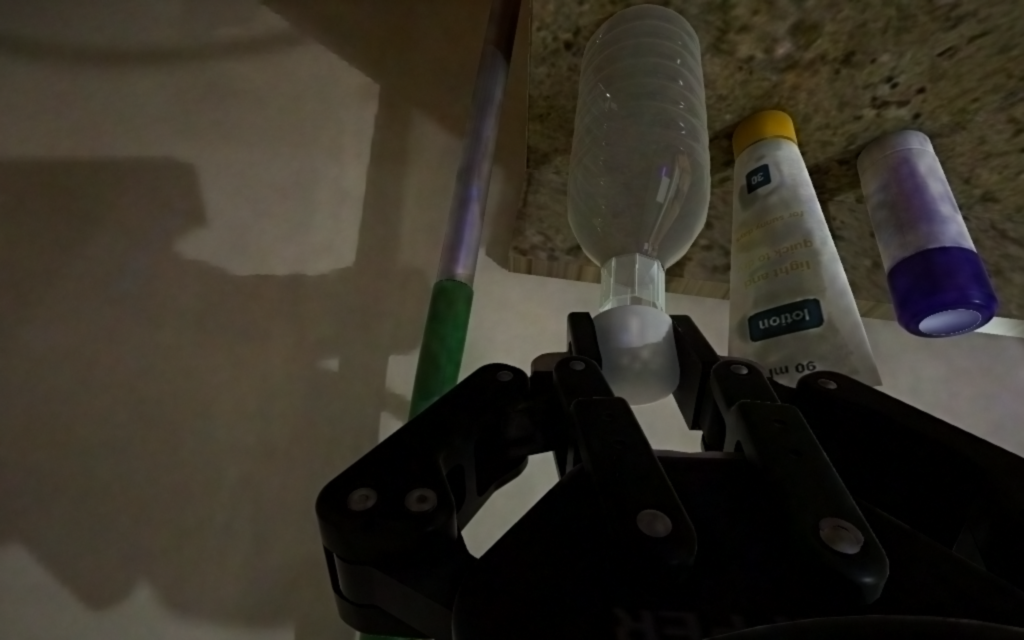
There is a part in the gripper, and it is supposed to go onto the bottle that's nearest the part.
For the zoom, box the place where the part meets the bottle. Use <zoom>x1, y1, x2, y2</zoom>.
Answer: <zoom>500, 190, 720, 410</zoom>
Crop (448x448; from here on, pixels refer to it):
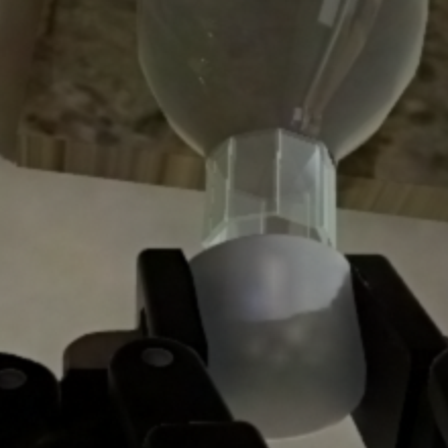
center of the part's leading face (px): (261, 284)
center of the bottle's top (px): (267, 248)
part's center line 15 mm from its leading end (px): (271, 365)
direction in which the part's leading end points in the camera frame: [0.04, -0.82, 0.58]
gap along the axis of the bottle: 14 mm
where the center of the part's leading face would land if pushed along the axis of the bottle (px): (264, 215)

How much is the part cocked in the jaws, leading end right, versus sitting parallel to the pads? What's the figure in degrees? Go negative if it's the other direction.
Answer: -0.1

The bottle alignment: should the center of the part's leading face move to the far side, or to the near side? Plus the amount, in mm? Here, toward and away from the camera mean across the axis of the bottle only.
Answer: 10 mm to the far side

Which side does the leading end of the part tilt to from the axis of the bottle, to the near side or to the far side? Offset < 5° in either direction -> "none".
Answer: none

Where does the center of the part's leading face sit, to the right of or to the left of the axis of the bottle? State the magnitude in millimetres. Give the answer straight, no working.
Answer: 1 mm left

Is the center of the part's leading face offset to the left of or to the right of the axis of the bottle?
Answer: left

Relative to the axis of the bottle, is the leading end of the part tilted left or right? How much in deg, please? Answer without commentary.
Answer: 7.1° left

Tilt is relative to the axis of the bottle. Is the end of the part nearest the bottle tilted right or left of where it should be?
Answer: left
